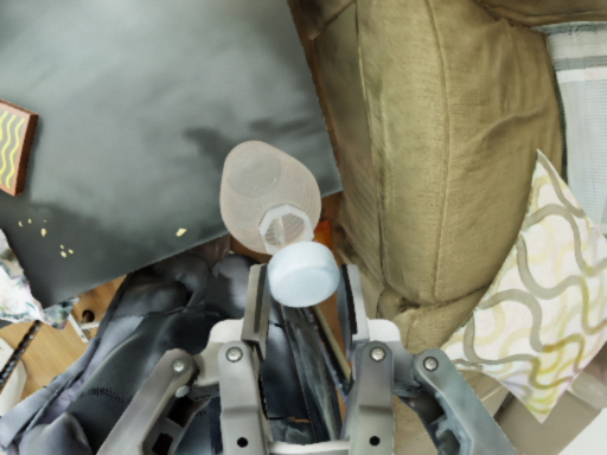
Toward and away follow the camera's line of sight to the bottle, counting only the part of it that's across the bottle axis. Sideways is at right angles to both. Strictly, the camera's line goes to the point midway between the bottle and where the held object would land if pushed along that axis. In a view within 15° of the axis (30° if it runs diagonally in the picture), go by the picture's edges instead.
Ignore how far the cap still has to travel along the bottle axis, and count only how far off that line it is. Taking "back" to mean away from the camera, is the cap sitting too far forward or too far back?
too far back
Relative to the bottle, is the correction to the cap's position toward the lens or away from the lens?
Toward the lens
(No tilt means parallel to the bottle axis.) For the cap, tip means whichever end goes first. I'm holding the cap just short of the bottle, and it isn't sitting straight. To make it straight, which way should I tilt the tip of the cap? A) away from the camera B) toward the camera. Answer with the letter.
A
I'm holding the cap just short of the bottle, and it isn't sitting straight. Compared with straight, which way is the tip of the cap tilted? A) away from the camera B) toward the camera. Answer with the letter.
B
